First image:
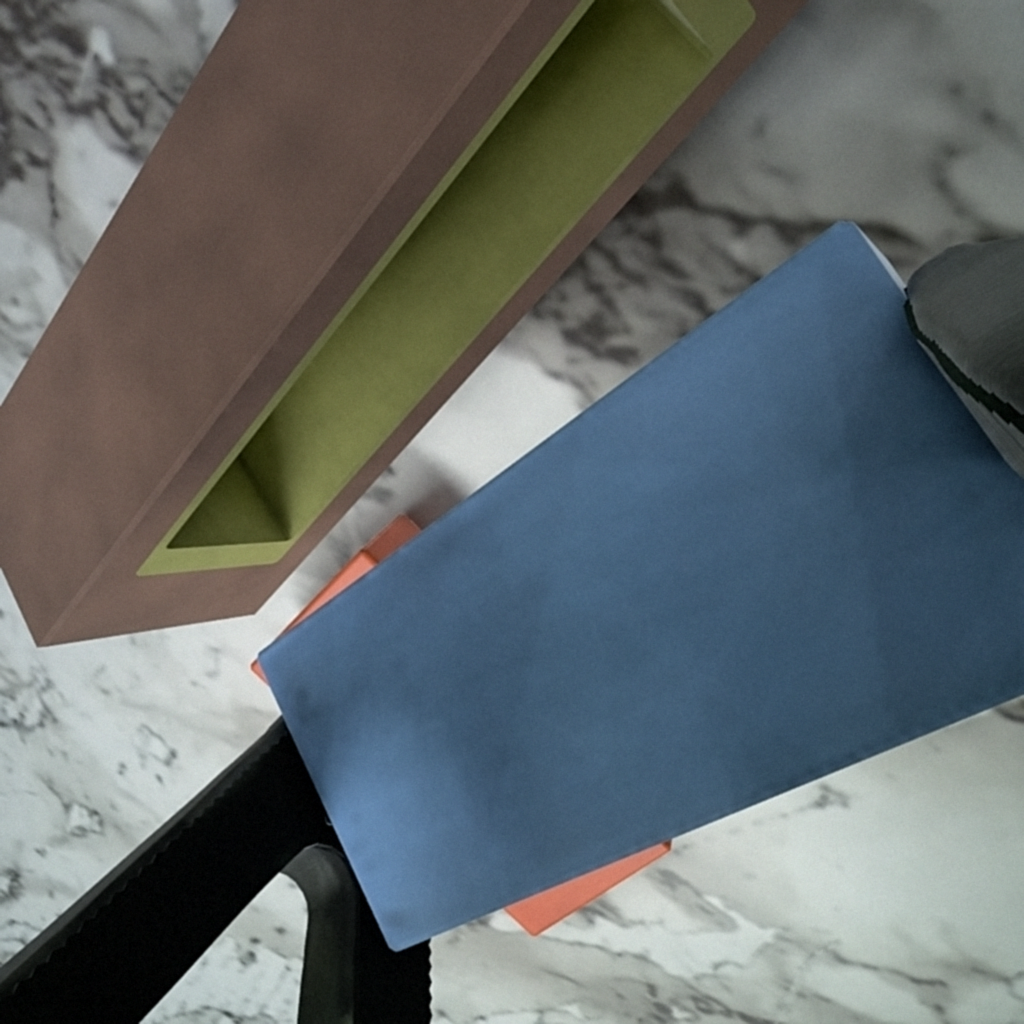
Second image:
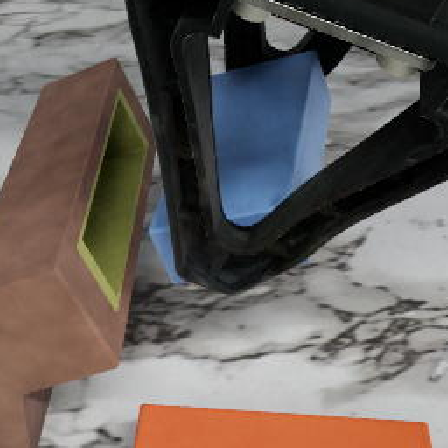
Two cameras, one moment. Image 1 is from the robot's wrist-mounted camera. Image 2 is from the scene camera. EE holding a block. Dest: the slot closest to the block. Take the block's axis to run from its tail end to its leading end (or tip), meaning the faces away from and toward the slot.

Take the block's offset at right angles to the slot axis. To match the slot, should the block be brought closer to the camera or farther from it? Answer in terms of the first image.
Closer
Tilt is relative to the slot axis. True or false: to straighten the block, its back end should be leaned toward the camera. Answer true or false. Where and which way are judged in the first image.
true
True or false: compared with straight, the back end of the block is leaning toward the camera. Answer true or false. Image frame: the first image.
false
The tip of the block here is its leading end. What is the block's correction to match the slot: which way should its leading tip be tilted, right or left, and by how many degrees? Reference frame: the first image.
Left, 7 degrees
